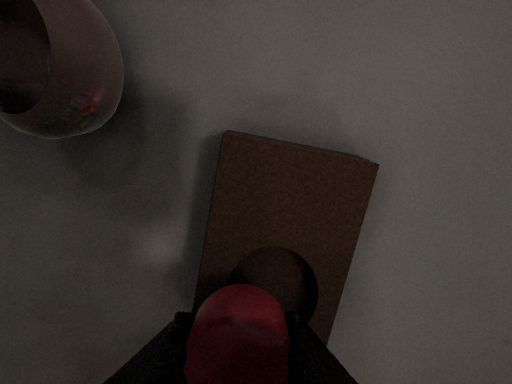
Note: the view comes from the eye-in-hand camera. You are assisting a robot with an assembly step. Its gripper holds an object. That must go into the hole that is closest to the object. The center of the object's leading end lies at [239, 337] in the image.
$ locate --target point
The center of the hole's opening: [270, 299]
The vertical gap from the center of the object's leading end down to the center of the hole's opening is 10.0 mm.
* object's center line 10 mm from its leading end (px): [237, 363]
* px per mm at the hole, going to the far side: 2.8
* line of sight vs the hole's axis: 32°
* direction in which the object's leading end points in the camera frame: [0.00, -0.23, 0.97]
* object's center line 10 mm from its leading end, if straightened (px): [237, 364]
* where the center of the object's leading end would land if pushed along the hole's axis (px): [240, 316]
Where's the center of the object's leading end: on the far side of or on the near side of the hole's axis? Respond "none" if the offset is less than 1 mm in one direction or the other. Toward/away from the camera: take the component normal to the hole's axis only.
far side
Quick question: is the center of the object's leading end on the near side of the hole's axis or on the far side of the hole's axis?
far side
